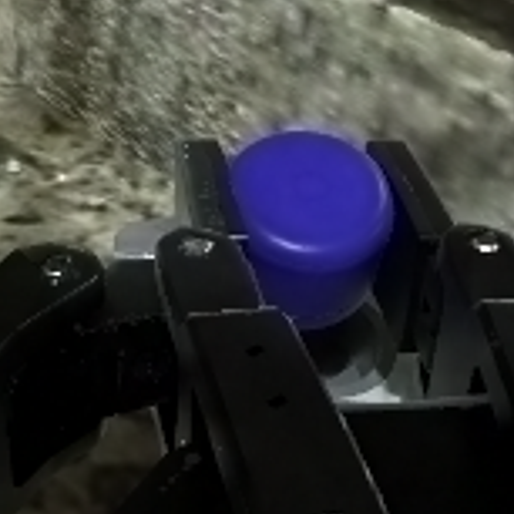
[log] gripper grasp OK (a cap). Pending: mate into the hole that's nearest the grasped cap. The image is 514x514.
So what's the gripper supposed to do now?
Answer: Swing the cap's back end 19° away from the camera, pivoting on its lower end. Move the cap 6 mm right and 4 mm away from the camera. Then push it straight in.
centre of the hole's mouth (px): [304, 332]
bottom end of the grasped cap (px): [293, 260]
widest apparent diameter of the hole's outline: 158 px
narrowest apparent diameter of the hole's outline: 98 px
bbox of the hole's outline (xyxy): [227, 284, 381, 388]
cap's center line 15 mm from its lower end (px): [306, 208]
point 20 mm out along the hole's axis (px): [329, 248]
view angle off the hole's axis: 52°
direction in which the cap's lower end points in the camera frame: [0.00, 0.70, 0.71]
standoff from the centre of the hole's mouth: 18 mm
